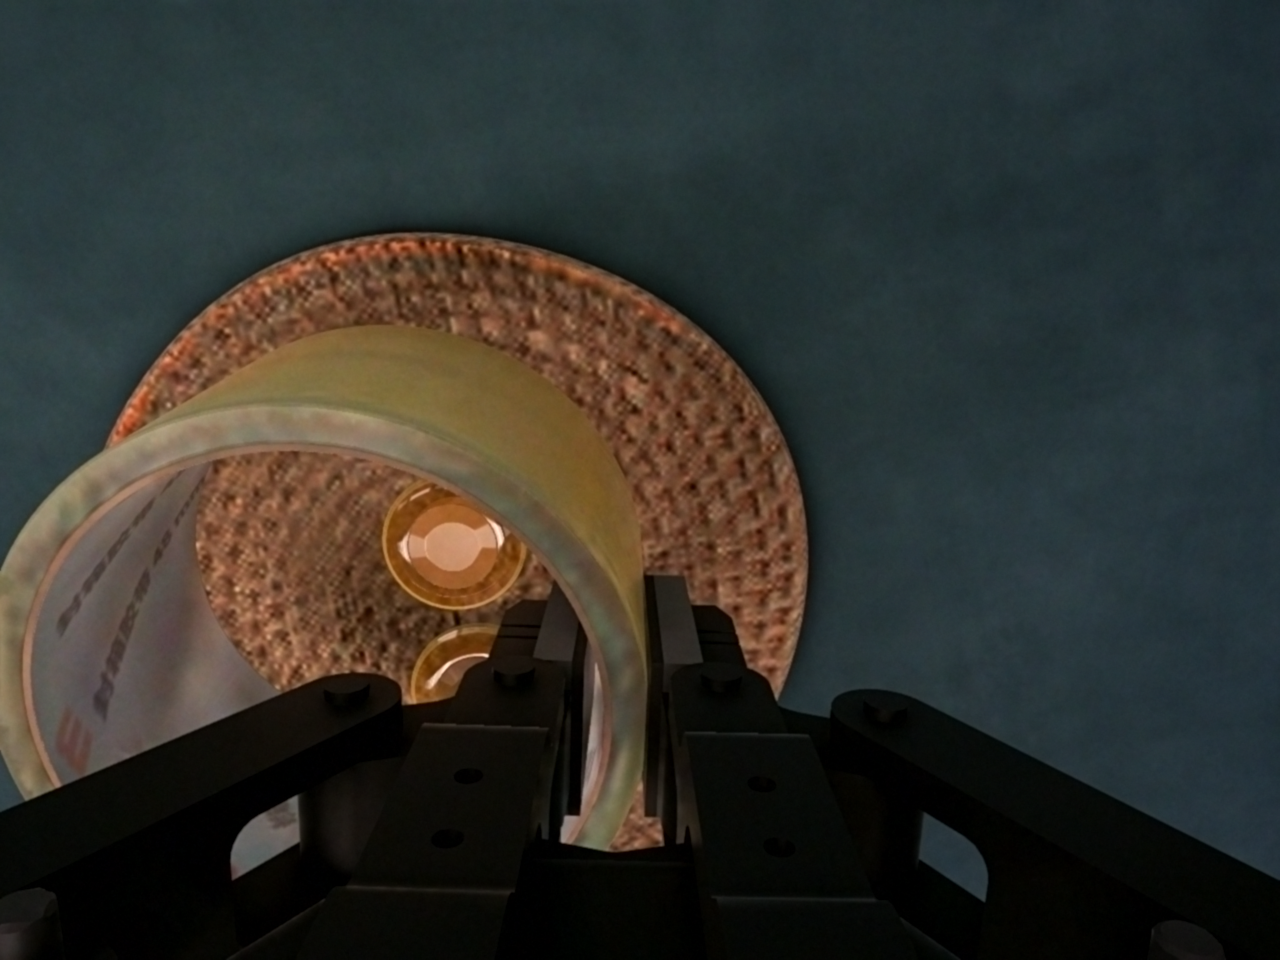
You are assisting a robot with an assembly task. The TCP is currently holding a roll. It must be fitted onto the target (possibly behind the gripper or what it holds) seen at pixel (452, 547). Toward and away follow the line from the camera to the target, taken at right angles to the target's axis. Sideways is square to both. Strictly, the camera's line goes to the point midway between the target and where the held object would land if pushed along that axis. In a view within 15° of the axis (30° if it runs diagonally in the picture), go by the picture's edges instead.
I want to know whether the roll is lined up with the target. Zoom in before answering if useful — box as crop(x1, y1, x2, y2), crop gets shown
crop(20, 250, 650, 880)
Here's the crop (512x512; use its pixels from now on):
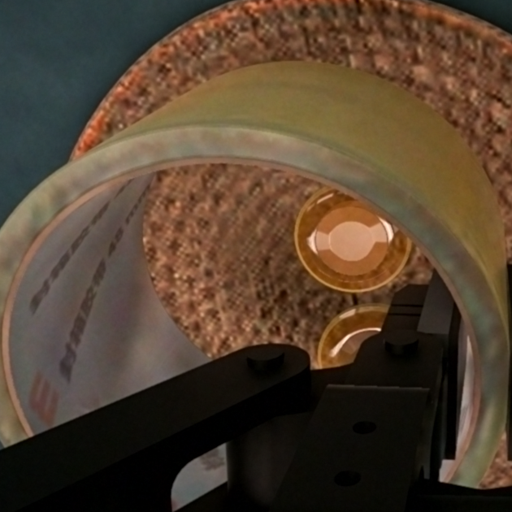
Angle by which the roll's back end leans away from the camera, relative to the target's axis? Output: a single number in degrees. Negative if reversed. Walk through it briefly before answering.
If it were straight, the roll would be seen about 22° from end-on
It's seen about 27° from end-on
Its back end leans 27 - 22 = 5° away from the camera, so its leading end points toward the camera
Answer: 5
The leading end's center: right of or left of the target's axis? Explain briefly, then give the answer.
Leading end at x=312, y=252, target at x=351, y=241
Gap along the axis ≈ 19.0 mm
Pushed straight on, it lands at x=327, y=228
Its miss has a component of 27.9 px left
Scale that way ≈ 3.96 px/mm
Offset = 27.9 / 3.96 = 7.0 mm
Answer: left
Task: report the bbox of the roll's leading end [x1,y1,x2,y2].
[115, 61, 504, 414]
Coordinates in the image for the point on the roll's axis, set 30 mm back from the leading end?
x=279, y=316
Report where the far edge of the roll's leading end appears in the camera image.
x=238, y=397
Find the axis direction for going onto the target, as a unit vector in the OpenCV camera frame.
[-0.04, -0.25, 0.97]
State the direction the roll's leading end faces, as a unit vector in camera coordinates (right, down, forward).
[-0.02, -0.33, 0.94]
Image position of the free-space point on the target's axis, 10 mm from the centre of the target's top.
x=345, y=254
